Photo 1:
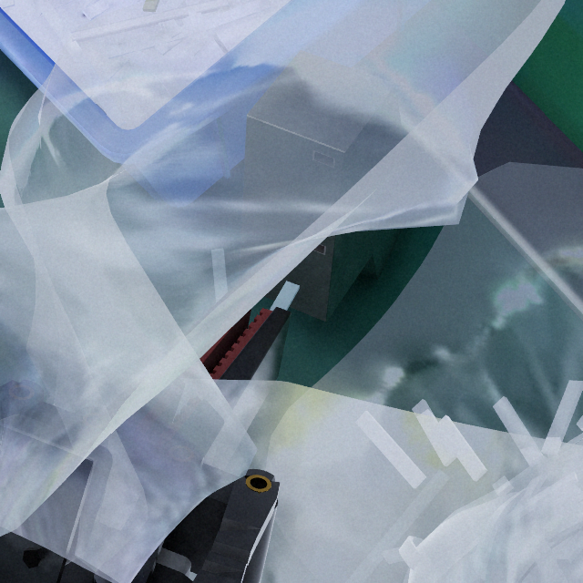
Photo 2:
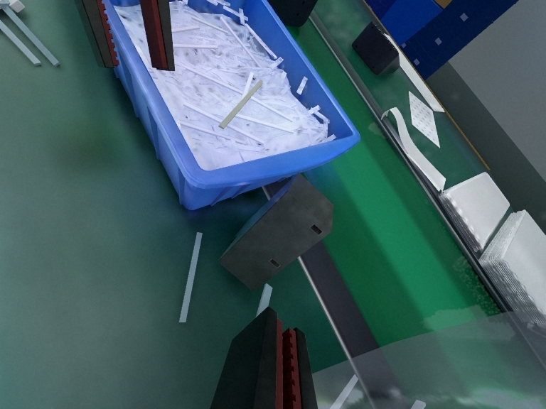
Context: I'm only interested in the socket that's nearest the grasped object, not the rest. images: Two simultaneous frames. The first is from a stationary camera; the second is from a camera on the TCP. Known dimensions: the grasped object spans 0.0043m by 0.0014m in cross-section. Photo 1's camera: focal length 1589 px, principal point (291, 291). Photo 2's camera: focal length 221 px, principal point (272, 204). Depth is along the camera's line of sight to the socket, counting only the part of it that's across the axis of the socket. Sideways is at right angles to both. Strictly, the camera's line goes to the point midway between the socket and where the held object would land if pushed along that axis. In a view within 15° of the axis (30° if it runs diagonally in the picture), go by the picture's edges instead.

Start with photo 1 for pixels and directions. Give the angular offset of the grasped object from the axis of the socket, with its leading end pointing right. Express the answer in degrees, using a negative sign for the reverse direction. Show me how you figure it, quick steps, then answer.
Leading end at (292, 284)
10 mm back along its center line: (280, 306)
If it were straight, that would be at (277, 306)
The difference has a component of 2.4 px right
At about 3.4 px/mm, that's 2.4 / 3.4 = 0.7 mm
Its back end leans asin(0.7 / 10) = 4° that way, so its leading end points left
Answer: -4
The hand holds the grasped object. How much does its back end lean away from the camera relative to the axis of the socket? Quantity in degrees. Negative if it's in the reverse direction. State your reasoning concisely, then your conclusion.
Leading end at (292, 284)
10 mm back along its center line: (280, 306)
If it were straight, that would be at (277, 306)
The difference has a component of 1.2 px closer to the camera
At about 2.12 px/mm, that's 1.2 / 2.12 = 0.6 mm
Its back end leans asin(0.6 / 10) = 3° that way, so its leading end points farther from the camera
Answer: -3
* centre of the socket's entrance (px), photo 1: (315, 246)
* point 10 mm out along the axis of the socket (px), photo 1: (300, 267)
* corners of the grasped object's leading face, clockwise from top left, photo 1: (286, 280), (299, 285), (299, 288), (285, 284)
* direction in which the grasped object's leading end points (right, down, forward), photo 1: [0.37, -0.64, 0.67]
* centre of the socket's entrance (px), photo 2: (274, 263)
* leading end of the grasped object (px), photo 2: (268, 286)
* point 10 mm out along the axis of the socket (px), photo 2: (270, 274)
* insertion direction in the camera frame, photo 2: [0.26, -0.40, 0.88]
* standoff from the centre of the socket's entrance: 18.4 mm
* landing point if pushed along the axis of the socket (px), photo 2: (277, 264)
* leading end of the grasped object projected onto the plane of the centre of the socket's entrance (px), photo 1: (319, 247)
